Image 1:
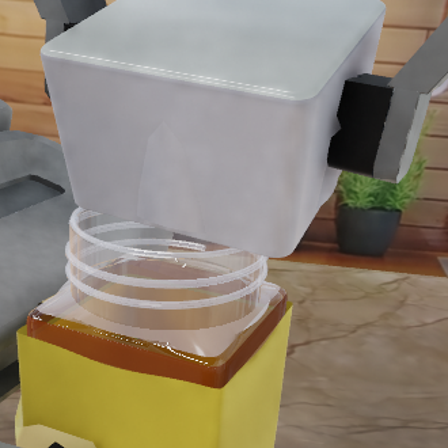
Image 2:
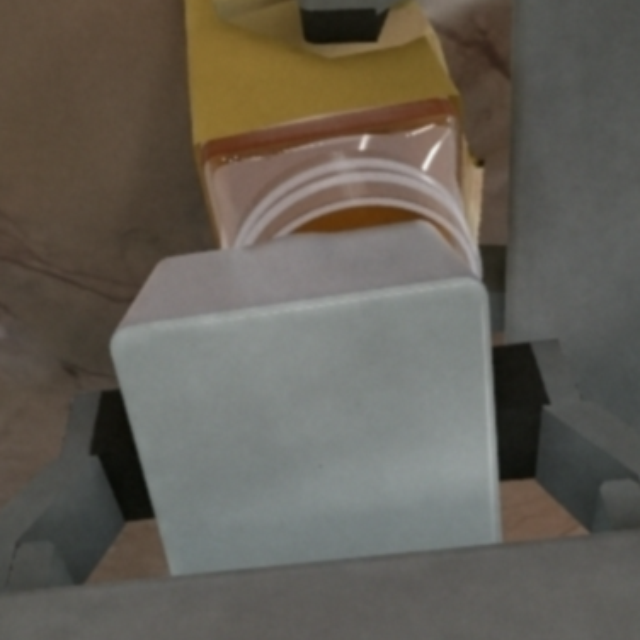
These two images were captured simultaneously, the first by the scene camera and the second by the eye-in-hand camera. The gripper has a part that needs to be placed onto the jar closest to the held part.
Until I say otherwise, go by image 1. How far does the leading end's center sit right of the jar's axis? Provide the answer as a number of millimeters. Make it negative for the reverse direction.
11

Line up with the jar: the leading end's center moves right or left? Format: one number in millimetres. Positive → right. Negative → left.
-11

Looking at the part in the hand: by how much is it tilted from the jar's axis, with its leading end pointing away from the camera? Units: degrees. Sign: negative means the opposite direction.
16.3

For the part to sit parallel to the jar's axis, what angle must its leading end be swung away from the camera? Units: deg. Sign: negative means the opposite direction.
-16.3

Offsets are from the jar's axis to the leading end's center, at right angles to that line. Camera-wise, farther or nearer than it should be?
Nearer

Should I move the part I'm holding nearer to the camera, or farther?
I should move it farther.

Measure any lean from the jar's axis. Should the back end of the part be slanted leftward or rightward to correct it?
It should be slanted rightward.

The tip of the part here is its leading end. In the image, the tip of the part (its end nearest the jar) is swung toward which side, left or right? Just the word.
right
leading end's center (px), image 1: (220, 175)
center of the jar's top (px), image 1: (169, 219)
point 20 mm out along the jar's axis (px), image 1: (173, 136)
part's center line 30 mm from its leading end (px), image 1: (222, 45)
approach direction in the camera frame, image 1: [-0.06, 0.90, 0.44]
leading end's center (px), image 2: (312, 367)
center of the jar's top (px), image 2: (360, 306)
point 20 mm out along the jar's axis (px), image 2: (378, 374)
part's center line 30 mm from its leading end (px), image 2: (319, 450)
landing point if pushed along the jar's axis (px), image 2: (305, 326)
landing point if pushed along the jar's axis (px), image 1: (216, 224)

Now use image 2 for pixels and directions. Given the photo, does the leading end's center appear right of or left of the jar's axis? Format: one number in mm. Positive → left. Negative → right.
12

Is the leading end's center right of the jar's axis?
no

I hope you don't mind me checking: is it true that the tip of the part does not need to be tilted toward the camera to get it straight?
No

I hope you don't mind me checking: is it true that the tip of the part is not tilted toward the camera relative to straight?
Yes

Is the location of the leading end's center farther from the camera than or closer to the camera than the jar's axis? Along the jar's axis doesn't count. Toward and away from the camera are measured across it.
farther
